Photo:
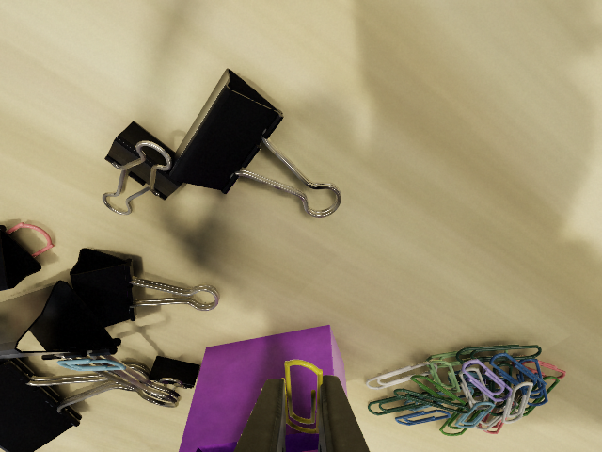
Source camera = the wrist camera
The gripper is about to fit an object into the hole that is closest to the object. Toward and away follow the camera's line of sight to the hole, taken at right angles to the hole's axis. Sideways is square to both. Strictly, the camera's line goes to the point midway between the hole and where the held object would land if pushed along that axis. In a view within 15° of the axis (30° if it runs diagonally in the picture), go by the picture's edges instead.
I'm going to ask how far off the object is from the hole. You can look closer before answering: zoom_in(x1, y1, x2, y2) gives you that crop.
zoom_in(210, 292, 370, 452)
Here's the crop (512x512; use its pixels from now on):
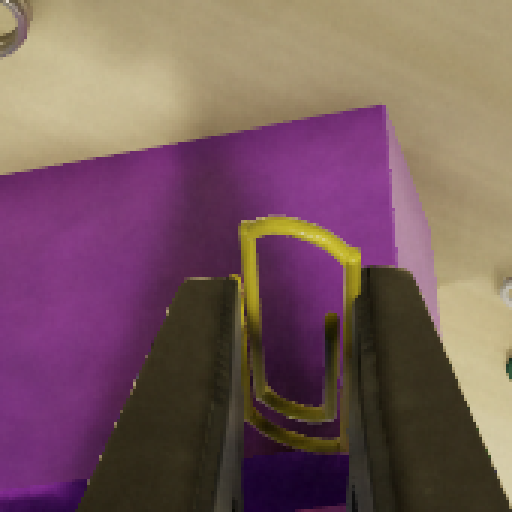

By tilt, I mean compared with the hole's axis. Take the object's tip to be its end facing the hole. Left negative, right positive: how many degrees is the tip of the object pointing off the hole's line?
-10.4°

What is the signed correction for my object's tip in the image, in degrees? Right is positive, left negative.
10.4°

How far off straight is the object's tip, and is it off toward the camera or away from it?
12.2°, away from the camera

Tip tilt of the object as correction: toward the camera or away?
As correction, the tip should be tilted 12.2° toward the camera.

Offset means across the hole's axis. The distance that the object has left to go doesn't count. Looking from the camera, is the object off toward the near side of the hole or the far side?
Far side

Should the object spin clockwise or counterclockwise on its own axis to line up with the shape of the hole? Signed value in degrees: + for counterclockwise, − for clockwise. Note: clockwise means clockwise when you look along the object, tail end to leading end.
17.3

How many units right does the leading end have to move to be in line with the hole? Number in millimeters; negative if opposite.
-3.3

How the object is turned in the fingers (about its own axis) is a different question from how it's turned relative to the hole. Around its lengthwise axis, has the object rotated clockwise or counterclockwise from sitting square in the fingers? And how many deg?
Clockwise, 16.9 degrees

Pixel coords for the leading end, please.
[296, 443]

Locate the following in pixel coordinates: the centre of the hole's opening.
[278, 482]

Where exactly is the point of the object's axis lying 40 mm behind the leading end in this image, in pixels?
[290, 230]

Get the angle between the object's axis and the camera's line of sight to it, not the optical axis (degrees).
20.5 degrees

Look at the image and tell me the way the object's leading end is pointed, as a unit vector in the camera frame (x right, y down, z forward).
[0.01, 0.77, 0.64]

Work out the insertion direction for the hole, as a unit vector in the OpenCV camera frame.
[0.28, 0.79, 0.55]

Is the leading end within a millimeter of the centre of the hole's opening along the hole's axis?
Yes

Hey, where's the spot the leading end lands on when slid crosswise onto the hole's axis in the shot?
[276, 477]

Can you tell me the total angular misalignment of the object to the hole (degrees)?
16.0 degrees
